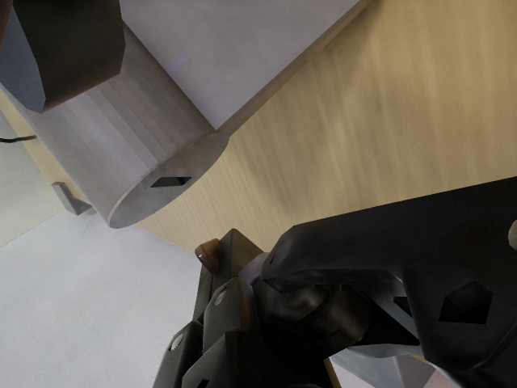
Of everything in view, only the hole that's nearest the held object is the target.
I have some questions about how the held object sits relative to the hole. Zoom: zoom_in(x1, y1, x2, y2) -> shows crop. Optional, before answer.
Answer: zoom_in(70, 130, 230, 290)
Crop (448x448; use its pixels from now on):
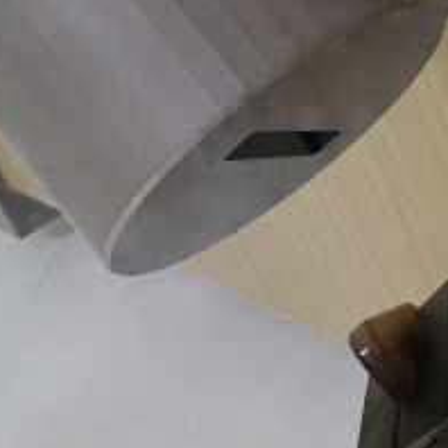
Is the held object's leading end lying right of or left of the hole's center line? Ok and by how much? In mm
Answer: left, 4.0 mm
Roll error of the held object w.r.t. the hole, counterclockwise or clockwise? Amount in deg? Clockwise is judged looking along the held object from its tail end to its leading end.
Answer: clockwise, 4 degrees
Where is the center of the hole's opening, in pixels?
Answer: [287, 144]
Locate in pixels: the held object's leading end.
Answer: [378, 316]
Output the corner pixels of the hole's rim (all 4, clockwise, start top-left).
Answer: [220, 161], [252, 131], [342, 130], [315, 154]
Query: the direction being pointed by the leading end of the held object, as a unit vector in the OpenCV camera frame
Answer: [-0.65, -0.75, 0.09]
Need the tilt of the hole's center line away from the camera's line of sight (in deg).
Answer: 76 degrees
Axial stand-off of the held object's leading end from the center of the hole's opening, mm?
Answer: 20.5 mm
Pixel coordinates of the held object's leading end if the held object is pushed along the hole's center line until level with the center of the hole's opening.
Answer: [258, 169]
